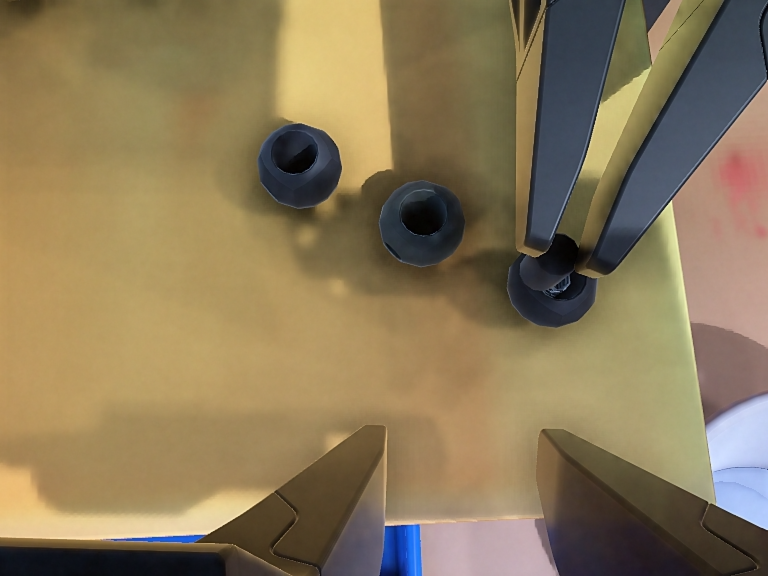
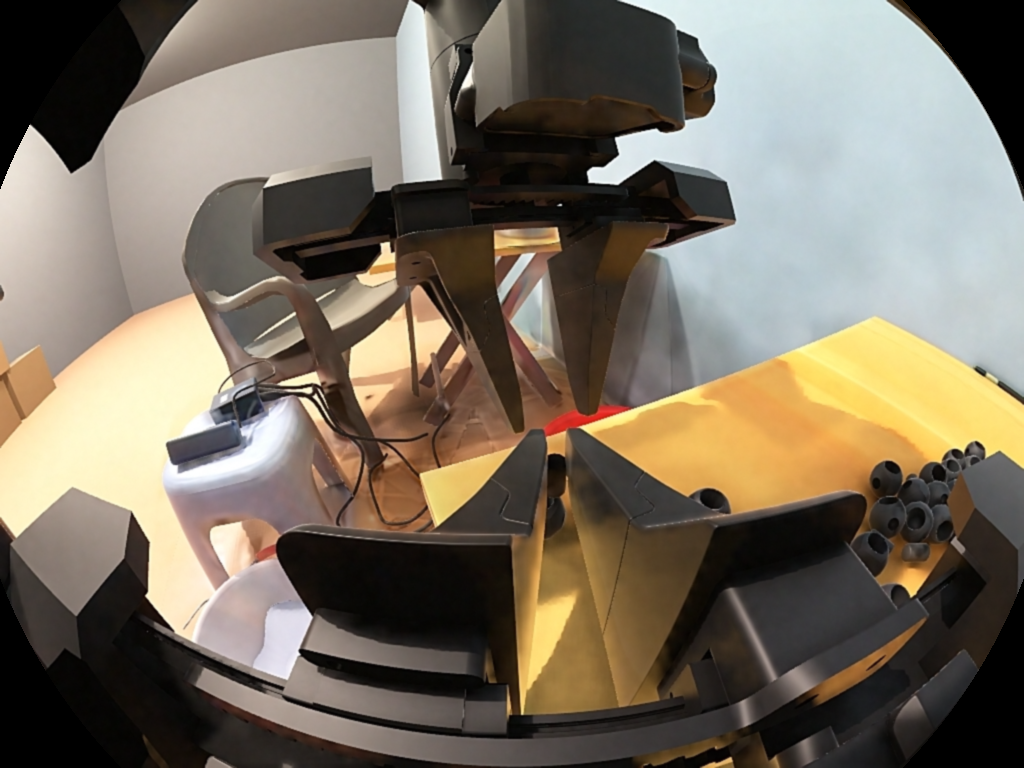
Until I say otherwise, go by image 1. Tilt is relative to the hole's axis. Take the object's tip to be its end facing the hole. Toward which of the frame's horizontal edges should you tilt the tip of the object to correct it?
Toward the top edge
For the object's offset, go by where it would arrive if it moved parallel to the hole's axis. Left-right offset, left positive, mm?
4.8 mm
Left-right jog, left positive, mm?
-4.8 mm
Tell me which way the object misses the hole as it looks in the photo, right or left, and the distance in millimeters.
Left, 4.8 millimeters
